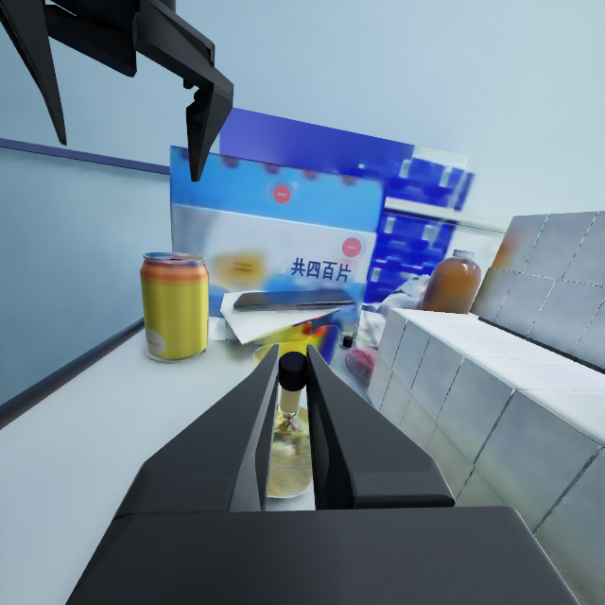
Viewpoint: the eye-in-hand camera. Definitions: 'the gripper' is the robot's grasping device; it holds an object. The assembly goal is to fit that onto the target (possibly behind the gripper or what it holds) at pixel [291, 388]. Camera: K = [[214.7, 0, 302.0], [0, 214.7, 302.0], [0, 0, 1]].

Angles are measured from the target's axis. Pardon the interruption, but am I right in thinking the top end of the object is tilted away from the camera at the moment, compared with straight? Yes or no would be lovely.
No

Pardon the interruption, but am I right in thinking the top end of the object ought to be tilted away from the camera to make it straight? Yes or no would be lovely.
Yes

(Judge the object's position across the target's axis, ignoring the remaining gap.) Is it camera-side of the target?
Yes.

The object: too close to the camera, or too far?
Too close

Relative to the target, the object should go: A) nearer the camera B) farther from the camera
B

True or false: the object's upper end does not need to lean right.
false

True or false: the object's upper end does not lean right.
true
